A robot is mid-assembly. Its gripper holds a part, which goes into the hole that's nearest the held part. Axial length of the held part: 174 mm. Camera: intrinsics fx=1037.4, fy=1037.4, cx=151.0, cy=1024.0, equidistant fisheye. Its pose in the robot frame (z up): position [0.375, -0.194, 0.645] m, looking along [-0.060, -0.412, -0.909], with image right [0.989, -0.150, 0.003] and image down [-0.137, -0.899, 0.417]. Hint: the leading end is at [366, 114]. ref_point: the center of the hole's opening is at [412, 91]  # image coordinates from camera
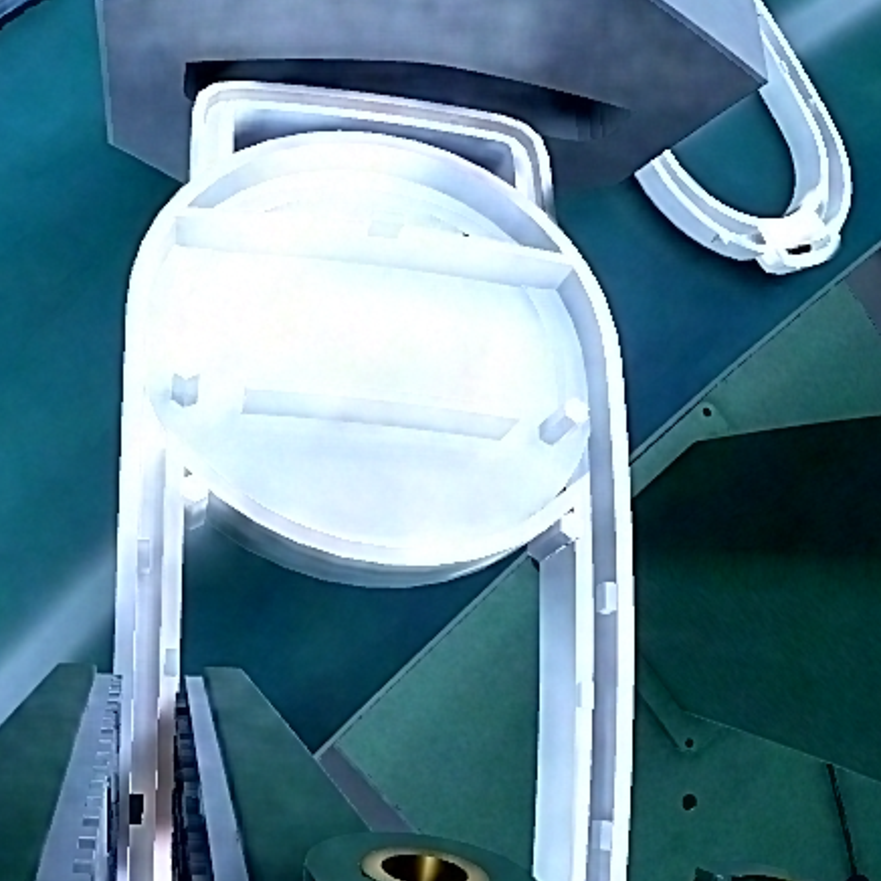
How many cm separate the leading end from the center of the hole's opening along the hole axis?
0.56 cm

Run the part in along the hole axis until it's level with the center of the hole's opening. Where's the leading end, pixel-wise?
[364, 83]

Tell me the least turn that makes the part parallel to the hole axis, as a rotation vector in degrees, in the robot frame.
[14, -2, 3]

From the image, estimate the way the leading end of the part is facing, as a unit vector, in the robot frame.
[0.17, 0.96, -0.24]

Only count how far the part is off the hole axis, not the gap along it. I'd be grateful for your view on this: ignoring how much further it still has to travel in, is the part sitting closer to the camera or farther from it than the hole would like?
closer

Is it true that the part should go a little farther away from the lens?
Yes

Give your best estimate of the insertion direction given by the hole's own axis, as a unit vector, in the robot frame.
[0.12, 0.99, 0.00]

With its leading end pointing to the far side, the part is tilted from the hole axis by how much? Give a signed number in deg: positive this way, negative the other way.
+14

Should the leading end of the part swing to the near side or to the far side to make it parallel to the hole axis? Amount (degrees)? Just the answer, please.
14° to the near side
